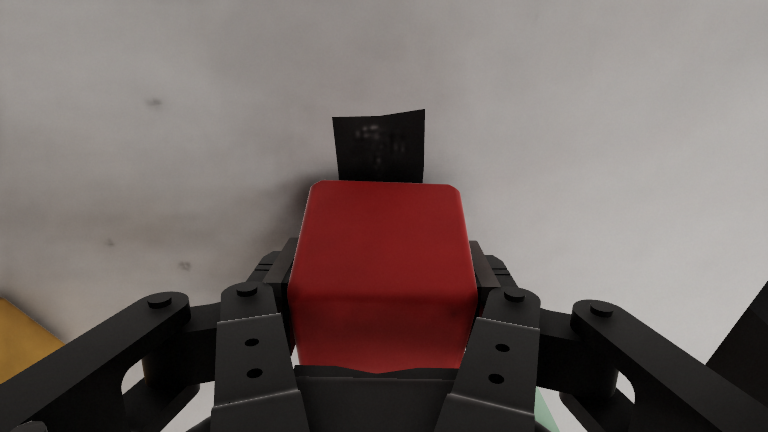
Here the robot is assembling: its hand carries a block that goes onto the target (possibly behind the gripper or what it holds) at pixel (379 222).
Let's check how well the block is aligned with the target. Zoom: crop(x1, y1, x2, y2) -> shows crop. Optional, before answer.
crop(230, 0, 660, 430)
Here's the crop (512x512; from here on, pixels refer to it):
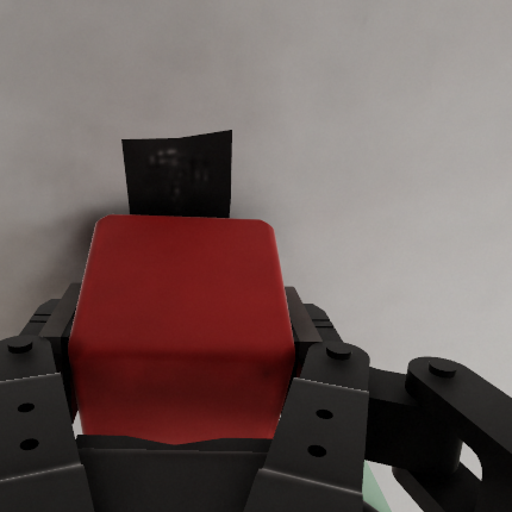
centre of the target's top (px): [178, 264]
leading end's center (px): [182, 276]
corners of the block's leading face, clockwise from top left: [97, 210], [273, 216], [253, 330], [108, 325]
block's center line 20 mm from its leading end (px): [181, 327]
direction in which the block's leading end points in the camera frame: [0.02, -0.66, 0.75]
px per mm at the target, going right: 3.2
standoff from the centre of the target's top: 7 mm
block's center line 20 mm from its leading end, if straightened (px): [195, 322]
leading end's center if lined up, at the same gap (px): [182, 278]

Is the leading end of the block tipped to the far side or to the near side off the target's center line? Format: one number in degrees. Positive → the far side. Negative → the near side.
-2.5
